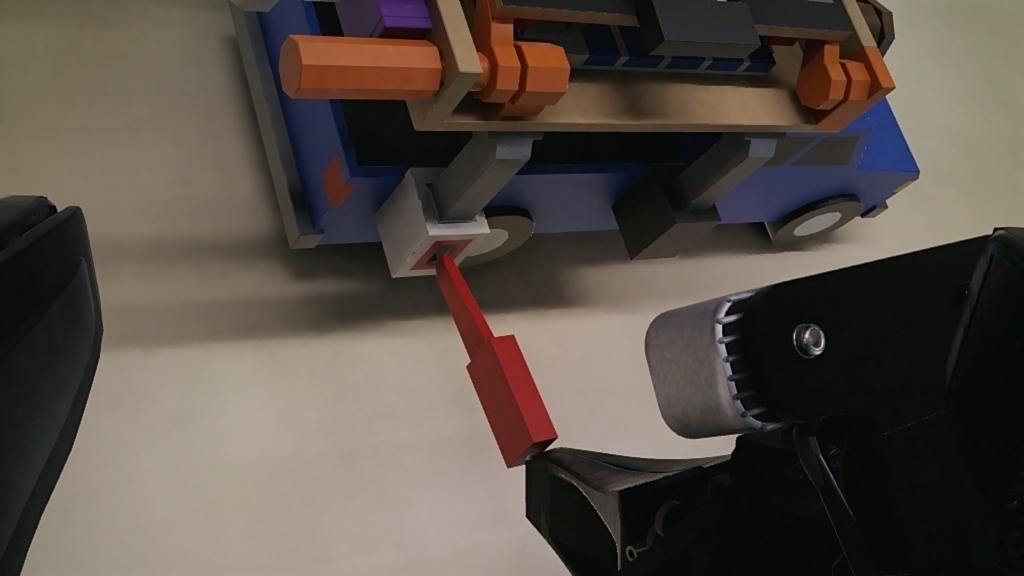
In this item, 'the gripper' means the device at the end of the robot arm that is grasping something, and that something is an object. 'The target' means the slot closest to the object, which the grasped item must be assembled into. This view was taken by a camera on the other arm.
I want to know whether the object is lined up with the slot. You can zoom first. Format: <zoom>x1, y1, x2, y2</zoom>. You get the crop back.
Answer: <zoom>380, 200, 540, 360</zoom>
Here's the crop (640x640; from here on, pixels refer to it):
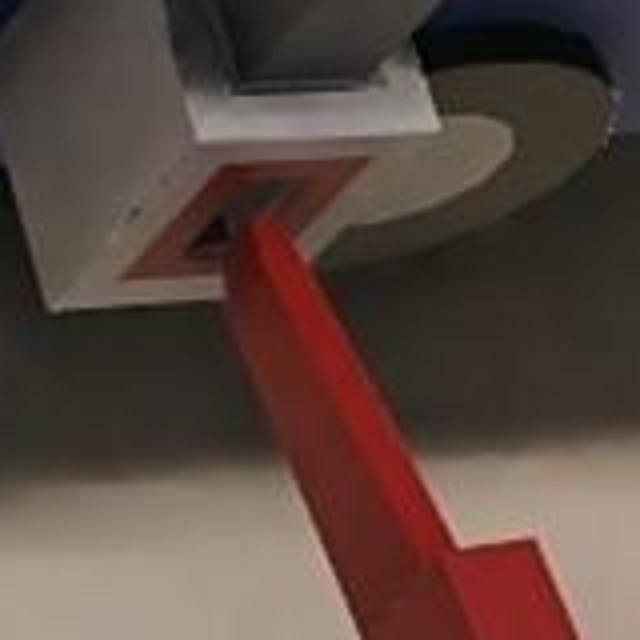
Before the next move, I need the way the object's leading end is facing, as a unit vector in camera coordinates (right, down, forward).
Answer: [-0.37, -0.84, 0.40]
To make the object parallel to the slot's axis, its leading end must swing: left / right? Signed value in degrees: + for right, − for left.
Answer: 6
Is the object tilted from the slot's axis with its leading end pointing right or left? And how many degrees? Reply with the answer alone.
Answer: 6° left
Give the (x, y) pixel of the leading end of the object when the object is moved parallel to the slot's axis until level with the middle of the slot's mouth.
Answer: (240, 219)
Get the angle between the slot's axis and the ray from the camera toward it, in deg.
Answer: 68
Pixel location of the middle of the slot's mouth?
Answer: (244, 218)
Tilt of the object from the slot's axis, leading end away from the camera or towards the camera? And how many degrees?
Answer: 4° away
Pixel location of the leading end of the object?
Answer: (244, 233)
